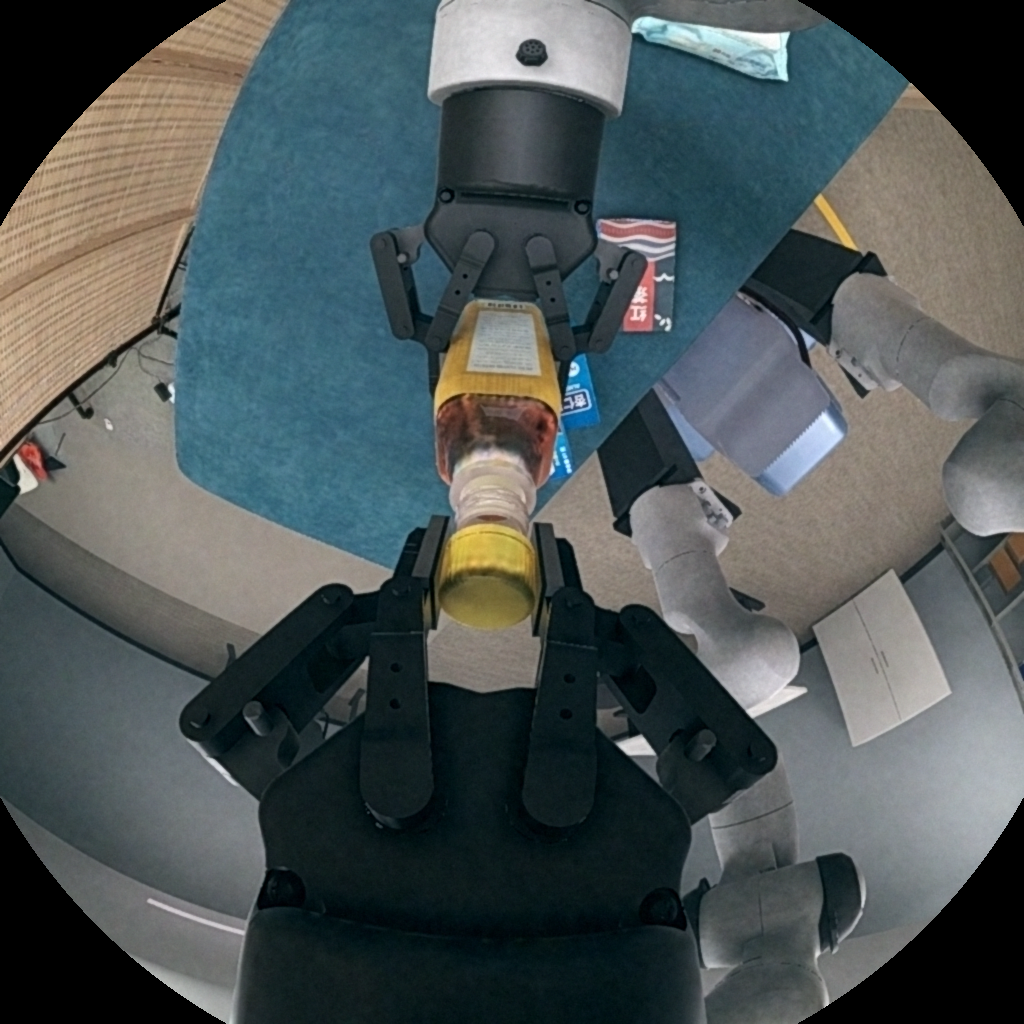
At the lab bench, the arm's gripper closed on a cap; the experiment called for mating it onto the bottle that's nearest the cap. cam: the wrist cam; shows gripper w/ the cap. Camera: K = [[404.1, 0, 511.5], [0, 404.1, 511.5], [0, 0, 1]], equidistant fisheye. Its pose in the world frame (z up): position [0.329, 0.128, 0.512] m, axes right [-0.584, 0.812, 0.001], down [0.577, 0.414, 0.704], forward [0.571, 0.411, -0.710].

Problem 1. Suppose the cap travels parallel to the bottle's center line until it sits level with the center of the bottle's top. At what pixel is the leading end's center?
(490,540)

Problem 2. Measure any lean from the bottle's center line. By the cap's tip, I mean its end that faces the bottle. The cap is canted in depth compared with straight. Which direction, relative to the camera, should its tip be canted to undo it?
Toward the camera

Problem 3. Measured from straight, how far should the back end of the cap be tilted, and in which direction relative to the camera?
2°, away from the camera

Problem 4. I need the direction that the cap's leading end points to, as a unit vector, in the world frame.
[0.03, 0.03, -1.00]

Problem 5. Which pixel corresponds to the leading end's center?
(489,554)

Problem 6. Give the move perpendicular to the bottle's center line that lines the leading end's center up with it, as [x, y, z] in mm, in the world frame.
[-1.8, -0.9, 0.0]

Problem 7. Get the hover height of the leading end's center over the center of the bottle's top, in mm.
6.8 mm

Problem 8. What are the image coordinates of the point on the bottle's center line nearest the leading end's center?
(490,551)

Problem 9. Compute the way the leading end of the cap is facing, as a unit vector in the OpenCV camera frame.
[0.01, -0.67, 0.74]

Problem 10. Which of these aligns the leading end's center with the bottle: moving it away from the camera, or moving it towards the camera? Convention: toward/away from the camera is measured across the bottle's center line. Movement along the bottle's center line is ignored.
towards

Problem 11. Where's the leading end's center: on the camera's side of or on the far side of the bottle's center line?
far side
